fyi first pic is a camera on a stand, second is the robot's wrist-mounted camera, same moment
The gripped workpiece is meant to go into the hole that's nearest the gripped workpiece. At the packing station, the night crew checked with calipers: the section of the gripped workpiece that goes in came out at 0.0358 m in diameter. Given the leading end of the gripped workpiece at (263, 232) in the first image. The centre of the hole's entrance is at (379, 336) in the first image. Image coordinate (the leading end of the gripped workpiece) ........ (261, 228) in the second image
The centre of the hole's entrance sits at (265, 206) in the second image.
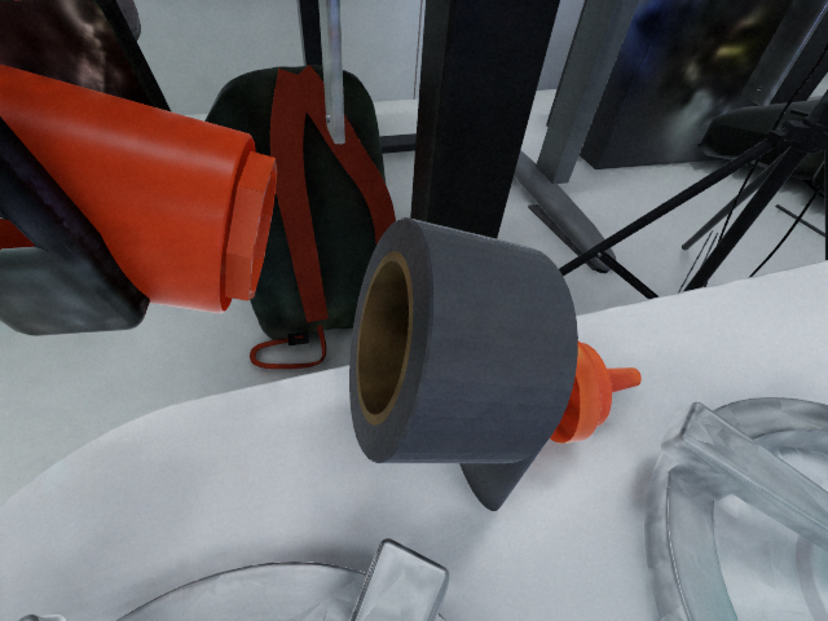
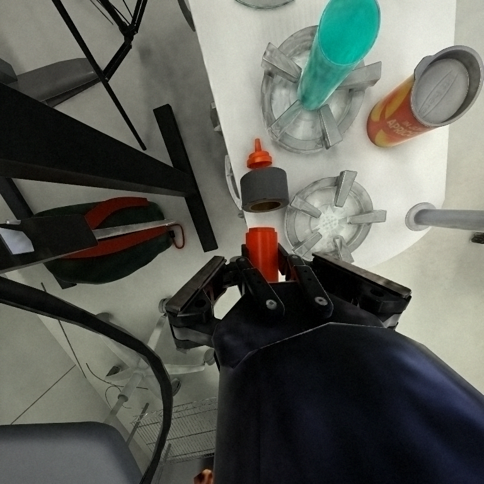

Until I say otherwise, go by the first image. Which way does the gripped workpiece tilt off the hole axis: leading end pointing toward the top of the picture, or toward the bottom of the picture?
down
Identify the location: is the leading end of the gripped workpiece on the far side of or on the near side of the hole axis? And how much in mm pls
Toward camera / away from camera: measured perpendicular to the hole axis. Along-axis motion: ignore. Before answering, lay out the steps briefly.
The first image: leading end at (263, 232), hole at (379, 336)
The second image: leading end at (261, 228), hole at (265, 206)
Let g be the gap along the axis, d the offset away from the first image's camera, and s the offset downward in the first image
s ≈ -18.7 mm
In the first image it looks 26.1 mm out along the axis: 0.95 g + 0.3 d + 0.03 s = 26.1
In the second image it looks -6.8 mm across the axis (right is positive): -0.81 d + 0.59 s = -6.8
Solving: g = 29.7 mm, d = -5.2 mm
Answer: 5.2 mm to the near side
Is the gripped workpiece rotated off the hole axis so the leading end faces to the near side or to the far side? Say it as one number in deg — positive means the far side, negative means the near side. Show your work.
If it were straight, the gripped workpiece would be seen about 90° from end-on
It's seen about 95° from end-on
Its back end leans 95 - 90 = 5° to the far side, so its leading end points to the near side
Answer: -5
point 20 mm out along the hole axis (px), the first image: (295, 325)
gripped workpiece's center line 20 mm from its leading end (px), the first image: (153, 207)
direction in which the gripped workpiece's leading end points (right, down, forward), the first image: [0.94, 0.18, 0.29]
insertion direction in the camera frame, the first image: [0.92, 0.14, 0.37]
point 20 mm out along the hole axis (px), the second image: (266, 222)
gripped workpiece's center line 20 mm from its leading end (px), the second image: (261, 246)
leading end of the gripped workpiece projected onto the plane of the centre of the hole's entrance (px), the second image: (258, 203)
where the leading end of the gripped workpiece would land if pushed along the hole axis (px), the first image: (398, 259)
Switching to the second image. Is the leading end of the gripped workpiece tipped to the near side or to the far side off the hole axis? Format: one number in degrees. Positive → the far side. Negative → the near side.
-1
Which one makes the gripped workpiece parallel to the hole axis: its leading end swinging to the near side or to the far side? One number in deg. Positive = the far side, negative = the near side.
+1
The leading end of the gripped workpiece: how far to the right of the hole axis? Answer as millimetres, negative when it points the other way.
-7.2
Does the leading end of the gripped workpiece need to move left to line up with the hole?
no
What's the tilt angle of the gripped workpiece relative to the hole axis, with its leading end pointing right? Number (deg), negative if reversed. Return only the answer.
+5
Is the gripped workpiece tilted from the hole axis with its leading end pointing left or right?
right
